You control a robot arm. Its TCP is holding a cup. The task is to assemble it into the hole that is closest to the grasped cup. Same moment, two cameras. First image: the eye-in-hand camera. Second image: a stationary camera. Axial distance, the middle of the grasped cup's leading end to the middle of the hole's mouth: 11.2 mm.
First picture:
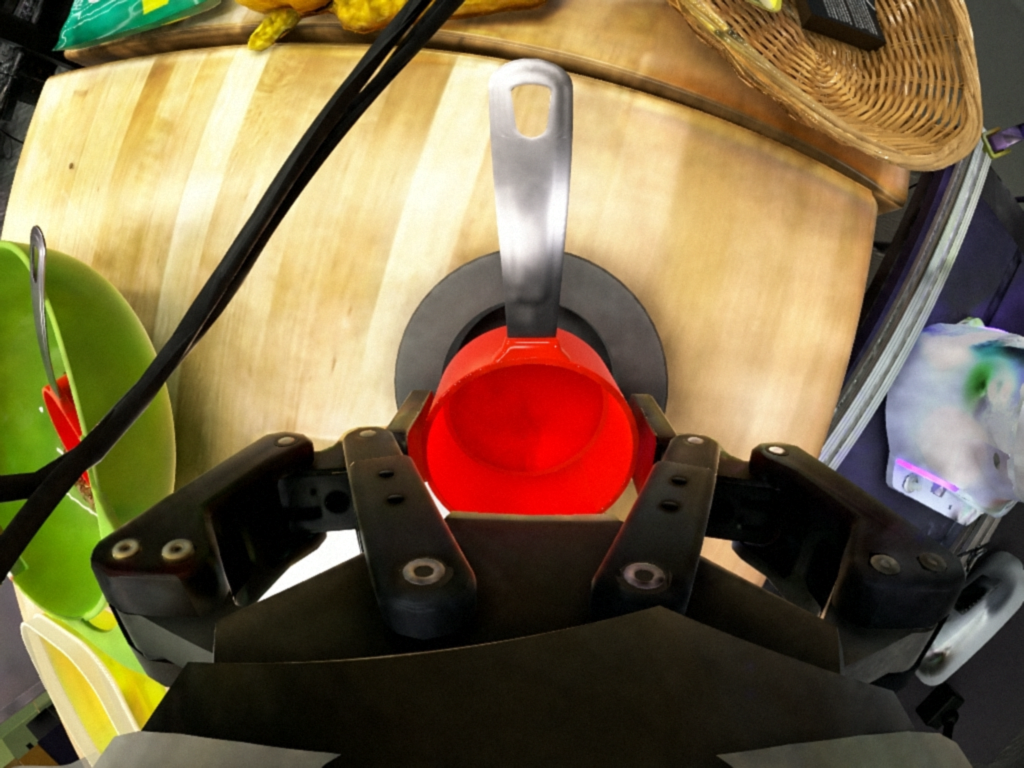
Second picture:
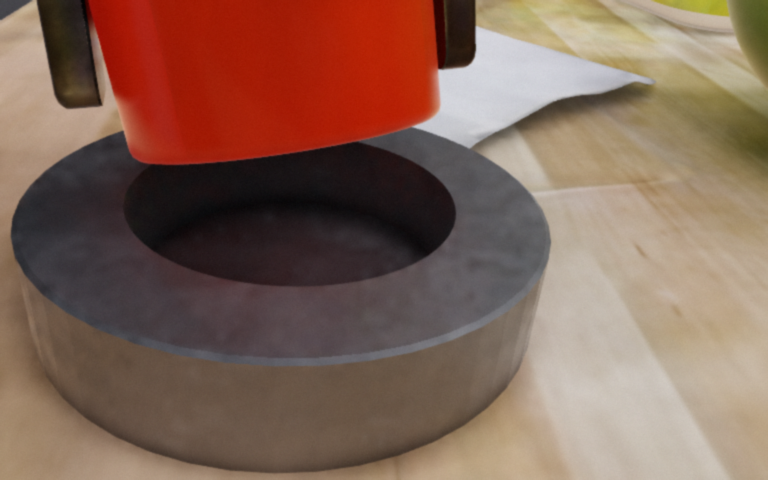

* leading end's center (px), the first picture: [526, 406]
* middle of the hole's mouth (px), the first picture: [528, 388]
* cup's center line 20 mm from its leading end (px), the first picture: [528, 438]
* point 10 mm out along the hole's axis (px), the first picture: [526, 393]
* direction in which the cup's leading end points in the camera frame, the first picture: [-0.01, -0.43, 0.90]
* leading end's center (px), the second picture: [290, 134]
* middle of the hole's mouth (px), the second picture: [295, 195]
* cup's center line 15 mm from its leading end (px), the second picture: [276, 55]
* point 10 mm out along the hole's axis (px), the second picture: [296, 148]
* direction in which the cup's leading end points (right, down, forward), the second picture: [0.13, 0.95, 0.27]
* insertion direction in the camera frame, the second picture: [-0.08, 0.86, 0.50]
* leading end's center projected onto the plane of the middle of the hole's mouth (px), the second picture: [289, 185]
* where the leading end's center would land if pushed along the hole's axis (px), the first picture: [528, 400]
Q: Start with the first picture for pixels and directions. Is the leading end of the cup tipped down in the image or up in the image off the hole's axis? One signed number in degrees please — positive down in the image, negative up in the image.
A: -18
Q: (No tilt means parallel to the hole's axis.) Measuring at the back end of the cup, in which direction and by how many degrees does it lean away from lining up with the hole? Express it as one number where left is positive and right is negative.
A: -7°
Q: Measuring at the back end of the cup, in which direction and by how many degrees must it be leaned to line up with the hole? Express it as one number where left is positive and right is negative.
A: +7°
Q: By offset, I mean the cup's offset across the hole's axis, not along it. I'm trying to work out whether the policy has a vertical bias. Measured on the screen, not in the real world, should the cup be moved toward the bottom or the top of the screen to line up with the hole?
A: Top
